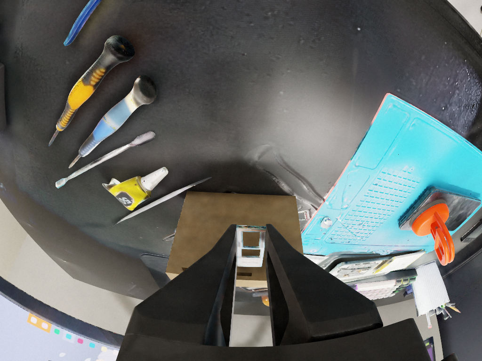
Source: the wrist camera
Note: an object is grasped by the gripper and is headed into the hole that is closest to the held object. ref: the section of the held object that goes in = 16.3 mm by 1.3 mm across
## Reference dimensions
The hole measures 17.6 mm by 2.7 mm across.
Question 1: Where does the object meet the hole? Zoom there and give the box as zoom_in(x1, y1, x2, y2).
zoom_in(200, 200, 300, 300)
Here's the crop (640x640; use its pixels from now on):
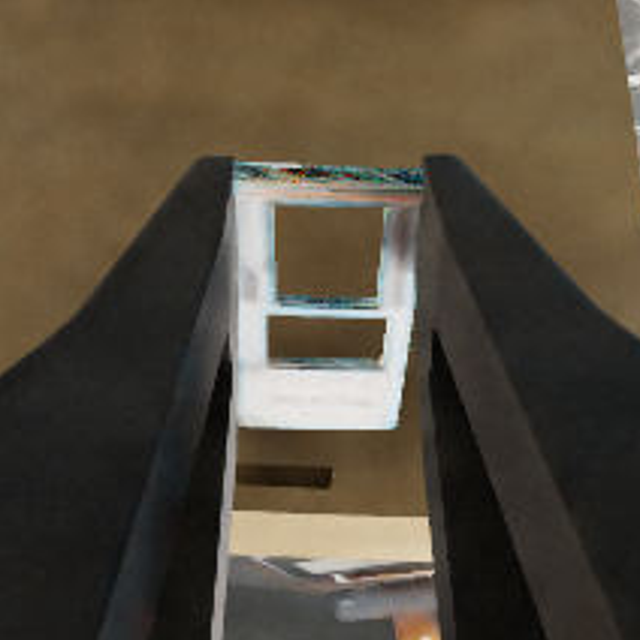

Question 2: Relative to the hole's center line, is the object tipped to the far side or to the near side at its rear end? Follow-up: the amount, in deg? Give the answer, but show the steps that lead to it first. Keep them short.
If it were straight, the object would be seen about 24° from end-on
It's seen about 33° from end-on
Its rear end leans 33 - 24 = 9° to the far side, so its leading end points to the near side
=> far side, 9°

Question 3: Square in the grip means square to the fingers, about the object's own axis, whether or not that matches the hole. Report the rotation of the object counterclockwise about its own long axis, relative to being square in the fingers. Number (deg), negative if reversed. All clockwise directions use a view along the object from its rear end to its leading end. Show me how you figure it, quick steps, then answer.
Across its leading end, its midline runs from (236, 422) to (394, 427)
Square in the fingers, that would run from (236, 423) to (394, 425)
So it's rolled about 1° clockwise
=> -1
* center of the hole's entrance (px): (252, 474)
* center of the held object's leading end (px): (315, 425)
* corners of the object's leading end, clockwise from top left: (237, 416), (393, 421), (394, 432), (236, 427)
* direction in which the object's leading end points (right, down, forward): [-0.02, 0.82, 0.57]
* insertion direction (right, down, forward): [-0.01, 0.72, 0.70]
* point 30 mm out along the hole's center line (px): (254, 358)
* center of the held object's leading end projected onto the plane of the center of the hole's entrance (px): (309, 483)
